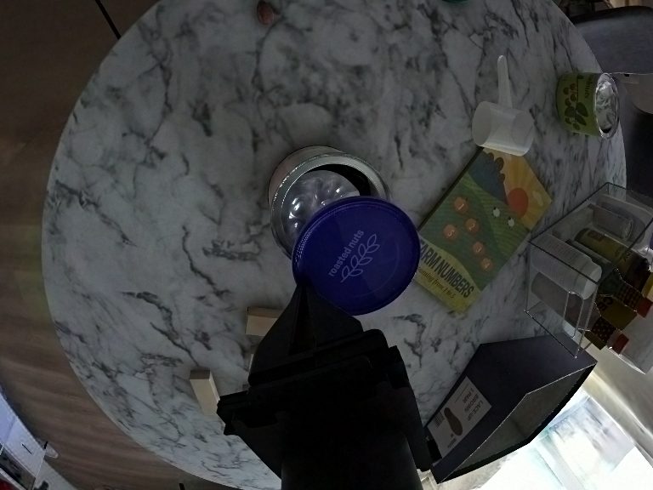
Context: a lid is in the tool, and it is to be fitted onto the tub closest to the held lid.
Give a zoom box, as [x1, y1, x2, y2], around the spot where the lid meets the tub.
[210, 90, 500, 380]
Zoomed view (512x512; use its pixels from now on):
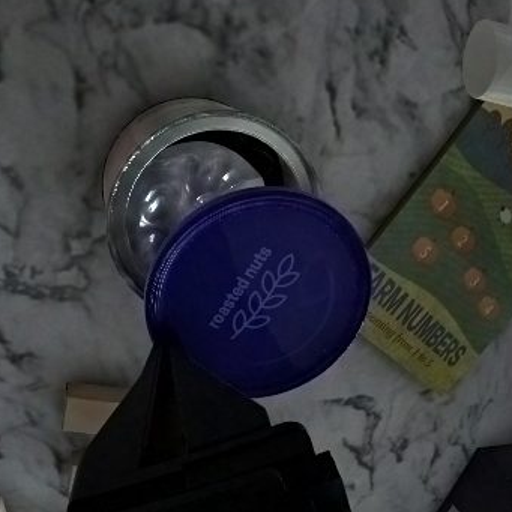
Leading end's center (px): x=260, y=297
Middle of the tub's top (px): x=219, y=222
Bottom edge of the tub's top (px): x=217, y=321
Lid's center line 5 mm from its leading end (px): x=263, y=303
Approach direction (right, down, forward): [-0.21, -0.40, 0.89]
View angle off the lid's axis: 30°
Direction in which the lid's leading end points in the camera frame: [-0.13, -0.41, 0.90]
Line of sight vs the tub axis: 23°
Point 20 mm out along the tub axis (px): x=232, y=240
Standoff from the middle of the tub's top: 14 mm
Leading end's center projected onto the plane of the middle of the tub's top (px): x=249, y=282
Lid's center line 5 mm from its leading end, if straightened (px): x=264, y=303

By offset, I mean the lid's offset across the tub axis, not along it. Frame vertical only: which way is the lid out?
Toward the bottom

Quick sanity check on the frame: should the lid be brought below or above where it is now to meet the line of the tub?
Above

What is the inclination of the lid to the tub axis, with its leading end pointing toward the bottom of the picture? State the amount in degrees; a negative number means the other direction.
0

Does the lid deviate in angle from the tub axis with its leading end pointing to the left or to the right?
Right

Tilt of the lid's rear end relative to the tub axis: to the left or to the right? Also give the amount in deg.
Left, 5°
